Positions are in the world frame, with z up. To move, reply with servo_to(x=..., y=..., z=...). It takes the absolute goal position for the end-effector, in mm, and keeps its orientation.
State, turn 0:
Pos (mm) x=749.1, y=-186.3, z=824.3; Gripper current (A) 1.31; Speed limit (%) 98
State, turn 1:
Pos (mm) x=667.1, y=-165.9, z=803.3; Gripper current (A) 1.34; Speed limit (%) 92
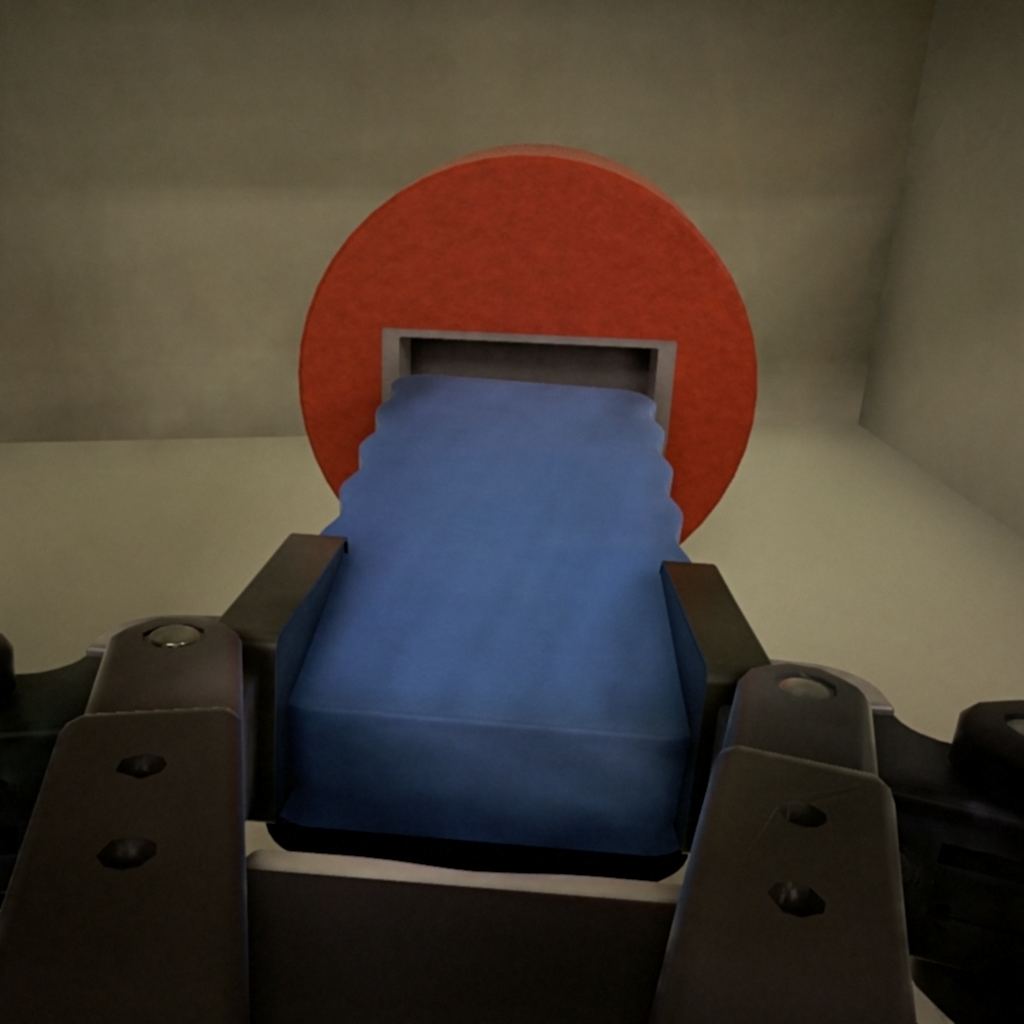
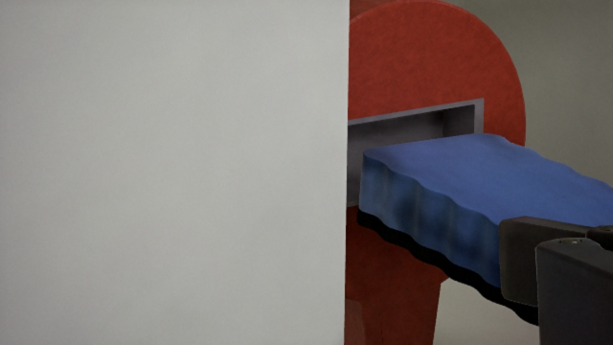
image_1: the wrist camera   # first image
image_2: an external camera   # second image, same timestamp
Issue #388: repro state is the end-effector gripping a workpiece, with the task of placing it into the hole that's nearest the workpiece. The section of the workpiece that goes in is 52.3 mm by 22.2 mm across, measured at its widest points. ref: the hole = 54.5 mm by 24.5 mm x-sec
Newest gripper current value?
1.34 A
